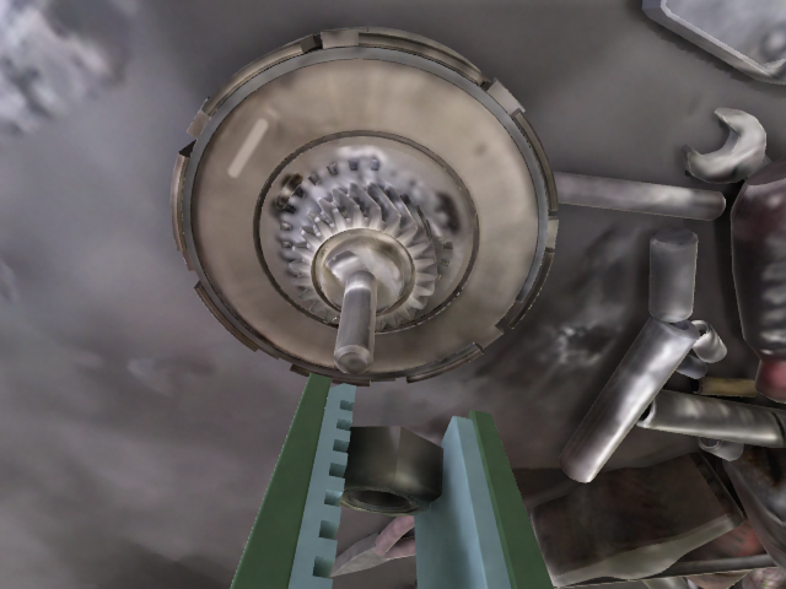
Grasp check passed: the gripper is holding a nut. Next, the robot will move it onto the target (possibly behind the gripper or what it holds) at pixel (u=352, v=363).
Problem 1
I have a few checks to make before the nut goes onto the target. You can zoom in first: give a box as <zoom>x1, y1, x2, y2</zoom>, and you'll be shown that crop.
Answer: <zoom>230, 240, 570, 580</zoom>
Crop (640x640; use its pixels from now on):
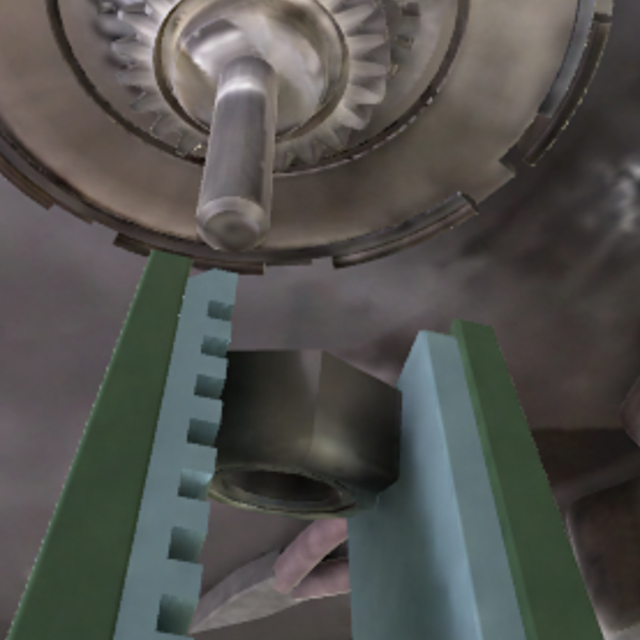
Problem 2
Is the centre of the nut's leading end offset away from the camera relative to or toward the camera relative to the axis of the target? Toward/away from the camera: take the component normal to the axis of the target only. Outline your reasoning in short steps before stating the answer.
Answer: Leading end at [294, 391], target at [231, 231]
Gap along the axis ≈ 29.2 mm
Pushed straight on, it lands at [298, 181]
Its miss has a component of 54.5 px toward the camera
Scale that way ≈ 6.37 px/mm
Offset = 54.5 / 6.37 = 8.6 mm
Answer: Toward
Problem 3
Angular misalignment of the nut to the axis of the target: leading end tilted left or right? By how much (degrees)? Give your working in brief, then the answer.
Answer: Leading end at [294, 391]
10 mm back along its center line: [278, 512]
If it were straight, that would be at [291, 498]
The difference has a component of 11.2 px left
At about 12.55 px/mm, that's 11.2 / 12.55 = 0.9 mm
Its back end leans asin(0.9 / 10) = 5° that way, so its leading end points right
Answer: Right, 5°
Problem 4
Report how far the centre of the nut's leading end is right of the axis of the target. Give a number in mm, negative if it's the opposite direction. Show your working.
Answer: Leading end at [294, 391], target at [231, 231]
Gap along the axis ≈ 29.2 mm
Pushed straight on, it lands at [298, 181]
Its miss has a component of 62.9 px right
Scale that way ≈ 8.36 px/mm
Offset = 62.9 / 8.36 = 7.5 mm
Answer: 7.5
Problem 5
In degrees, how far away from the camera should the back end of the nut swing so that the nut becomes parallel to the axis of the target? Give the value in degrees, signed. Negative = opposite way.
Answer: -17
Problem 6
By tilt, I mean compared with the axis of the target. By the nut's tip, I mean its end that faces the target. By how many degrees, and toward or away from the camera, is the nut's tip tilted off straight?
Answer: 17 degrees, toward the camera.
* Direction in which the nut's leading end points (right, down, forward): [0.12, -0.76, 0.64]
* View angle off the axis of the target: 43°
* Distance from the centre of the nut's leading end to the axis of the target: 11.4 mm
